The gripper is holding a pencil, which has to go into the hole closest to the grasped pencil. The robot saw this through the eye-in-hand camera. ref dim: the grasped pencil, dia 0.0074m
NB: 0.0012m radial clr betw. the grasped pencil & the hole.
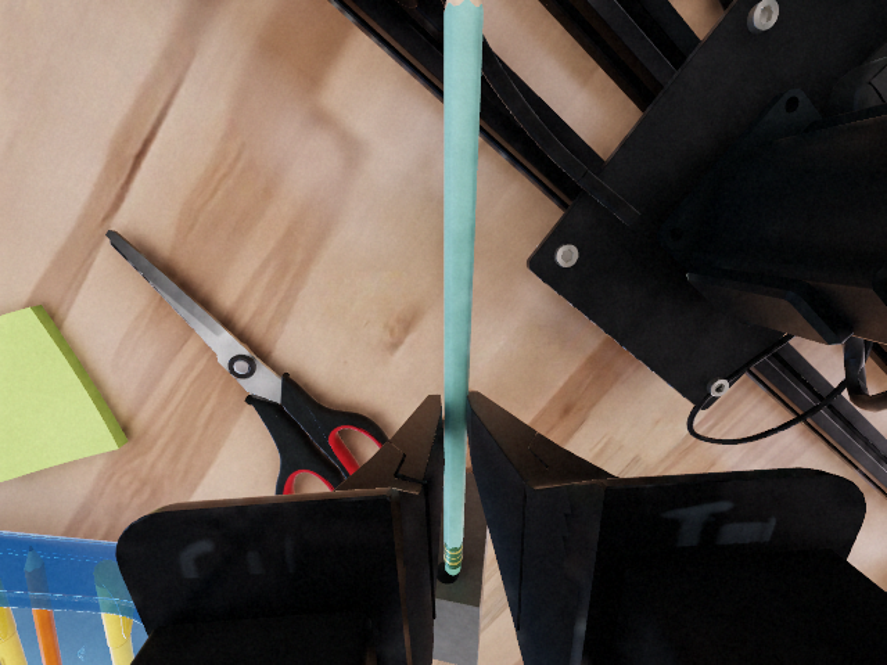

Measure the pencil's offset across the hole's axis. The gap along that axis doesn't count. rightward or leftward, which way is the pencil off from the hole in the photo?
rightward
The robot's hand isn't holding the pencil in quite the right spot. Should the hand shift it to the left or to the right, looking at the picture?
It should shift it to the left.
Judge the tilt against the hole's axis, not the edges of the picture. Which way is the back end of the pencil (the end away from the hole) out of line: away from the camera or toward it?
Toward it
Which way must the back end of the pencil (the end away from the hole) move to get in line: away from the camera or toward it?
Away from the camera
